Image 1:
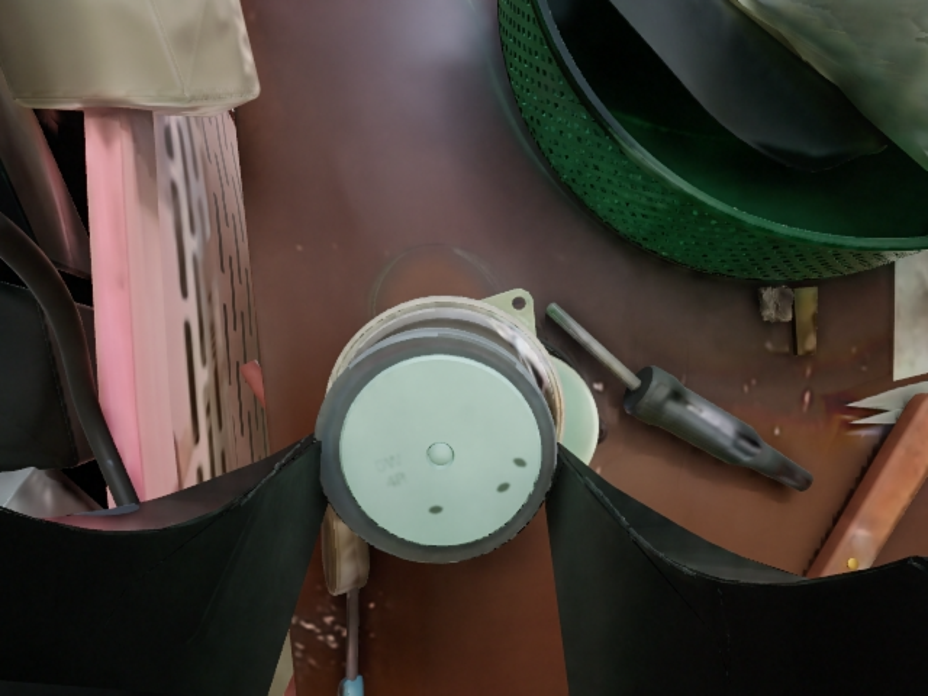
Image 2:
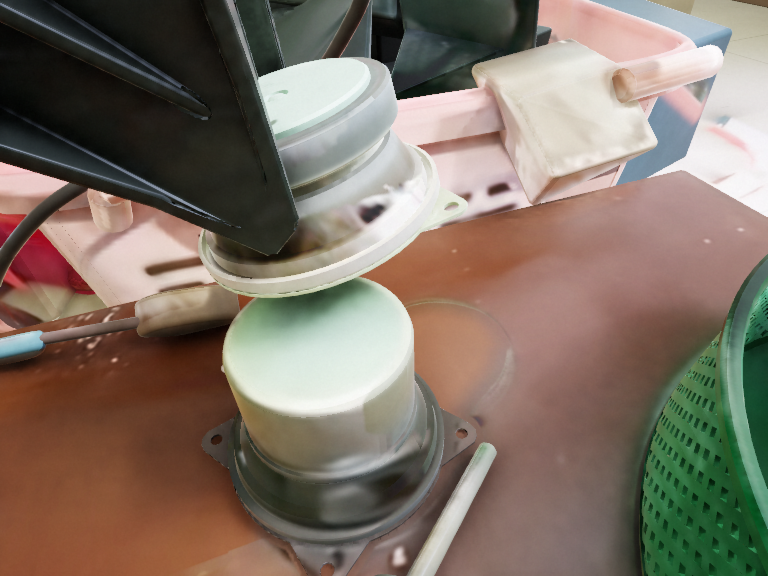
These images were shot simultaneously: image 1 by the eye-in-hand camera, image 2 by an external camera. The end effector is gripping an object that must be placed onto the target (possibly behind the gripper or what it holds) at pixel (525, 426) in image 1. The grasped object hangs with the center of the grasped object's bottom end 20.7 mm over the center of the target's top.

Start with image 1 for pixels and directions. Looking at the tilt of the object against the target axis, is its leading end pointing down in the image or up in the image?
Up
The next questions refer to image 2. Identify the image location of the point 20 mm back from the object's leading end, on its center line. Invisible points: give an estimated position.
(297, 156)
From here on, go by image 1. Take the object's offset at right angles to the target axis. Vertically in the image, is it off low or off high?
High
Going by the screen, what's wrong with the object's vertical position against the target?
It's high
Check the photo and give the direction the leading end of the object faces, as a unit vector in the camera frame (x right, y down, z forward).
[0.01, -0.18, 0.98]
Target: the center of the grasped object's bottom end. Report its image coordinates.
(445, 412)
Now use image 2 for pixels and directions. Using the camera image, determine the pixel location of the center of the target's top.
(317, 329)
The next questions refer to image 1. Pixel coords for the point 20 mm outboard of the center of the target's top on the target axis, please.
(534, 434)
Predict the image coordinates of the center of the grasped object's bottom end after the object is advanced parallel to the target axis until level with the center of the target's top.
(445, 407)
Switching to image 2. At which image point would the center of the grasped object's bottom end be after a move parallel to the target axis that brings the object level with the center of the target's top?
(328, 266)
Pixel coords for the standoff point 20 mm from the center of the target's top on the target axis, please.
(307, 276)
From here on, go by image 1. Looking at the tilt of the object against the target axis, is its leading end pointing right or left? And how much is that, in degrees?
3° right
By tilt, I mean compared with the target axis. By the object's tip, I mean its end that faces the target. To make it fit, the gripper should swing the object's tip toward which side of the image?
Left
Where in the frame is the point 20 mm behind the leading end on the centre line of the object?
(442, 434)
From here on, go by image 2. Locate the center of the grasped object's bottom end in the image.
(321, 213)
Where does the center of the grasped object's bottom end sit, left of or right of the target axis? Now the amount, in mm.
6.8 mm right
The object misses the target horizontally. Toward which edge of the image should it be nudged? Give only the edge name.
left
